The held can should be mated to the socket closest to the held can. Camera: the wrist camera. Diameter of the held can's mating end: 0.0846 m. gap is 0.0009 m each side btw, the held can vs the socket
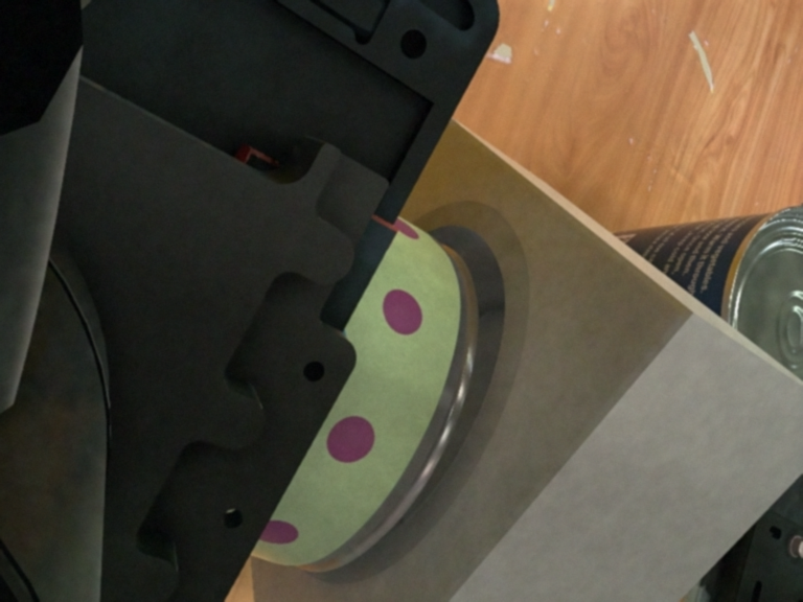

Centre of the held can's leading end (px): [364, 396]
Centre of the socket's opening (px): [385, 377]
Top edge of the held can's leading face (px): [437, 245]
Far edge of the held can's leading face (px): [306, 367]
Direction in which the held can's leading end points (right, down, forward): [0.78, 0.44, 0.44]
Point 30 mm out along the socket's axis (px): [283, 329]
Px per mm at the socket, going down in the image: 4.0
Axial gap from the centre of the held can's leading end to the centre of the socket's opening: 5 mm
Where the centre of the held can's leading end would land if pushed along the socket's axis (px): [380, 404]
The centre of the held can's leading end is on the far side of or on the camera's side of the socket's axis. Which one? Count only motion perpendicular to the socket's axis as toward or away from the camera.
Camera's side
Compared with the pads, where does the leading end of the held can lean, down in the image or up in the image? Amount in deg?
2.4 degrees down
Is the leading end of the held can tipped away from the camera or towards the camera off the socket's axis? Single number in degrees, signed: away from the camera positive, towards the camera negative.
-0.3
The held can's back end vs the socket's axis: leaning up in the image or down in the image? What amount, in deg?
1.1 degrees up
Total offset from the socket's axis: 8 mm
